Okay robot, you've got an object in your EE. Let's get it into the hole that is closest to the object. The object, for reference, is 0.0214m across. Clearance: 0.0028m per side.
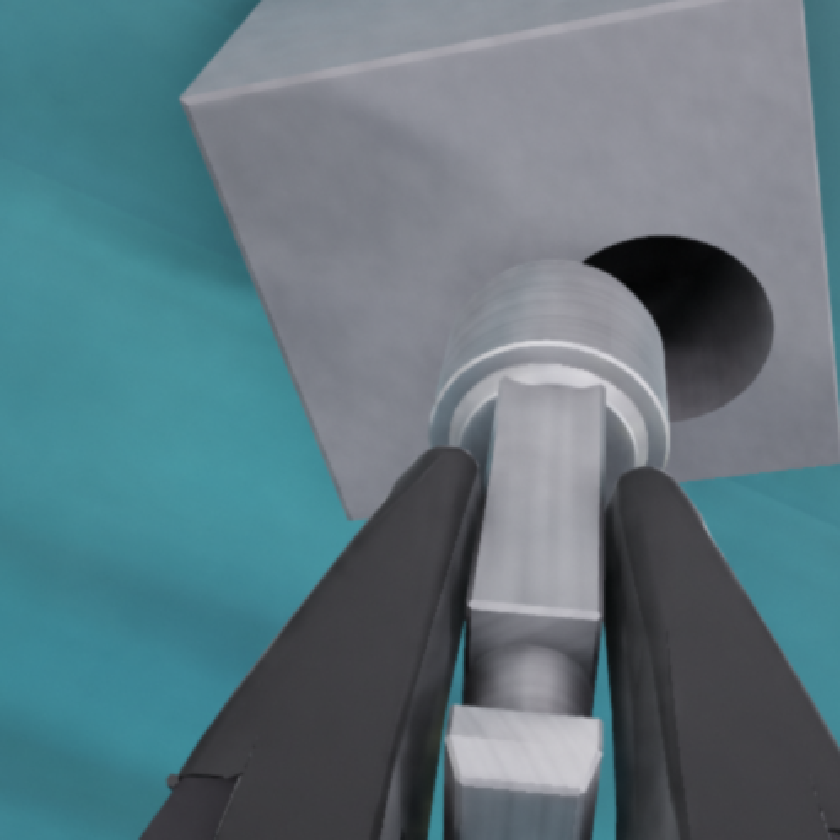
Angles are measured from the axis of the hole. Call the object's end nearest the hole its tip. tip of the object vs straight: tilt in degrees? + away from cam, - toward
+2°
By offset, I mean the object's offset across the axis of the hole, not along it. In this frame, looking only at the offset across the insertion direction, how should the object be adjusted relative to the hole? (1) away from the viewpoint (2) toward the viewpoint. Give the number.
1
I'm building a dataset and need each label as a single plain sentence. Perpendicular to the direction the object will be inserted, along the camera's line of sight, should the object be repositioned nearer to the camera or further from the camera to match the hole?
It should be repositioned further from the camera.
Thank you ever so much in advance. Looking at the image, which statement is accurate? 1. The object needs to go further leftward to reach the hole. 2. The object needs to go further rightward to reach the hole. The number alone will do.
2
